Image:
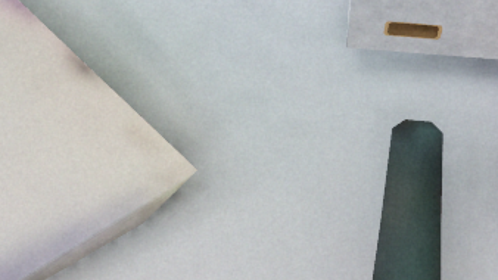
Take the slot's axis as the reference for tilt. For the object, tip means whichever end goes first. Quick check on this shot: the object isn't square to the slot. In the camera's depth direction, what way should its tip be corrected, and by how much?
Toward the camera, 11°
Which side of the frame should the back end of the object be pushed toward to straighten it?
Right
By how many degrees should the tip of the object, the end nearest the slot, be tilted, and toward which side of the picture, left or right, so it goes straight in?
5° to the left
